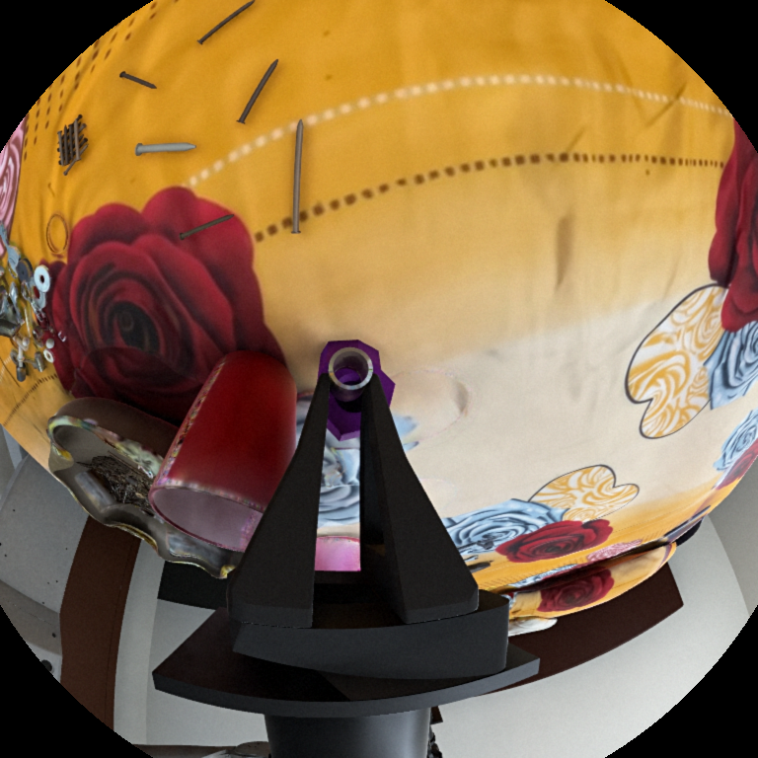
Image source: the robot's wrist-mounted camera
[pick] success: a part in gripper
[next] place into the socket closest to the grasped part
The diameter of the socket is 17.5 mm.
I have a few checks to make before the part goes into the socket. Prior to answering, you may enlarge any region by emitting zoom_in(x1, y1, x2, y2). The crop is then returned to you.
zoom_in(300, 310, 400, 410)
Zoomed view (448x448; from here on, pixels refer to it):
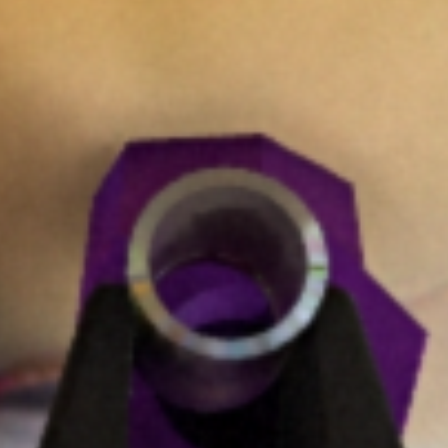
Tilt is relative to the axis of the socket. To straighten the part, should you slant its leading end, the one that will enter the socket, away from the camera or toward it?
toward
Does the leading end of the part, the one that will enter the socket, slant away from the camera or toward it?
away
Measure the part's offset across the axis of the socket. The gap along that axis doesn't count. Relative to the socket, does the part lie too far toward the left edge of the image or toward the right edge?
It lies too far toward the left edge.
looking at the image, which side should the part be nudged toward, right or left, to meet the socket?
right
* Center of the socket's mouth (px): (244, 371)
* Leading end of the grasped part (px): (207, 328)
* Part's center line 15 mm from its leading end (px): (222, 280)
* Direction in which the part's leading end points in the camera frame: [-0.18, 0.26, 0.95]
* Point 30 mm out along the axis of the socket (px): (282, 261)
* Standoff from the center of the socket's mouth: 10 mm
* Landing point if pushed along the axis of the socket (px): (200, 362)
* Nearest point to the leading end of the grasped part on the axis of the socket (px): (255, 339)
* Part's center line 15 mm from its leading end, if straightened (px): (221, 269)
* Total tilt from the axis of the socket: 3.3 degrees
